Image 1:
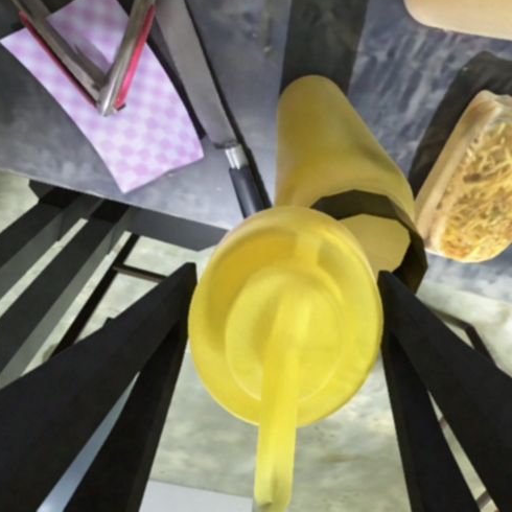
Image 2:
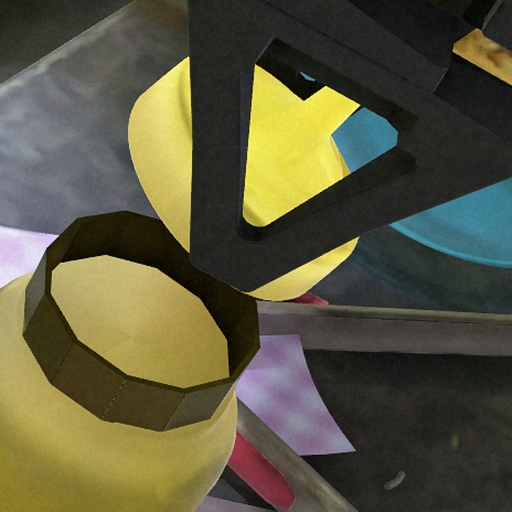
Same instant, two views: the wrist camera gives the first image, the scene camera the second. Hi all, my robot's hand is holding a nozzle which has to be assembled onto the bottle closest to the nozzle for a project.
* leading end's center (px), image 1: (287, 293)
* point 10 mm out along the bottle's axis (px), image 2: (171, 268)
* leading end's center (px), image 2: (224, 193)
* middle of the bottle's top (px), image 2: (154, 298)
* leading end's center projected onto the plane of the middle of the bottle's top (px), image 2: (201, 231)

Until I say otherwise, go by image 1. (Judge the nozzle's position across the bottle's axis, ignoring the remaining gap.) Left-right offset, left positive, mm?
25 mm

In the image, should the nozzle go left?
No

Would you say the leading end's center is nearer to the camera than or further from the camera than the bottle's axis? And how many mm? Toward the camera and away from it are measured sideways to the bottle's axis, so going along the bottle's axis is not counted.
9 mm nearer

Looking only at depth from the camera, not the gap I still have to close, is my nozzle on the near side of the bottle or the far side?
It's on the near side.
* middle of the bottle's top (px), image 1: (360, 270)
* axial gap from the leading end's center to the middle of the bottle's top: 13 mm
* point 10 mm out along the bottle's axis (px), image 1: (367, 293)

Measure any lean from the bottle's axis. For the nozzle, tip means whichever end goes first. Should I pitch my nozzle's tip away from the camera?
No.

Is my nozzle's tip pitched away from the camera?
Yes.
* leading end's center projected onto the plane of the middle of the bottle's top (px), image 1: (286, 262)
